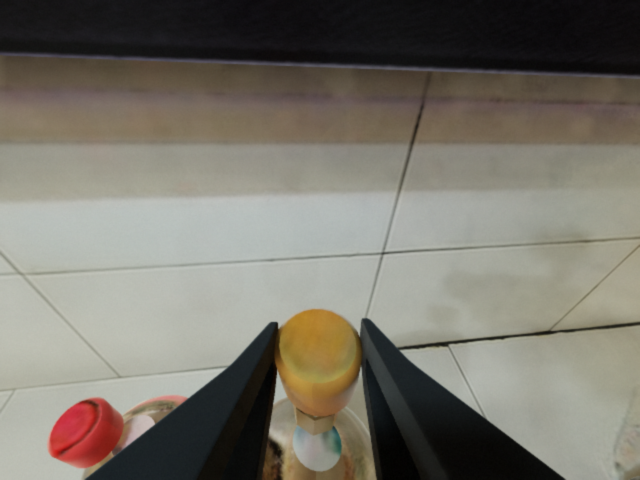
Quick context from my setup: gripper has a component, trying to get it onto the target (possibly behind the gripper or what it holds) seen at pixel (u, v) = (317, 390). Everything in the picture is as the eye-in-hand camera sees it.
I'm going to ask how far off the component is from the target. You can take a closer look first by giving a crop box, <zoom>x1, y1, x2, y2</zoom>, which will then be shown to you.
<zoom>200, 270, 410, 480</zoom>
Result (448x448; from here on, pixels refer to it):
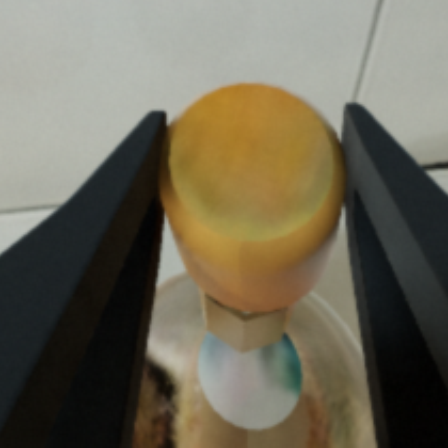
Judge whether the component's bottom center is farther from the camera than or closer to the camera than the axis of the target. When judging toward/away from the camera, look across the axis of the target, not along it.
Closer
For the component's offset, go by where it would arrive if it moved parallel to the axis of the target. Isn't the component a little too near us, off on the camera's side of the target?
Yes
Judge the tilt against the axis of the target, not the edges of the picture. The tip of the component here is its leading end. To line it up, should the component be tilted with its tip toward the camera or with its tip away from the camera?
Tilt it 3° with its tip toward the camera.
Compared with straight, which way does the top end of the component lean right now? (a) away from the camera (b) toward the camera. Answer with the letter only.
b
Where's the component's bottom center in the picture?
[255, 219]
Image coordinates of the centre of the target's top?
[251, 258]
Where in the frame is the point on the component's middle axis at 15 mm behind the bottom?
[257, 188]
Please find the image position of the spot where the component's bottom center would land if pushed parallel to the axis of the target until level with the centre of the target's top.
[248, 285]
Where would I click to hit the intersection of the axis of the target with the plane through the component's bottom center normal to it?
[257, 189]
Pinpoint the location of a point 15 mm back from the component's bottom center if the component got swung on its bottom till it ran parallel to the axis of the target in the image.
[258, 184]
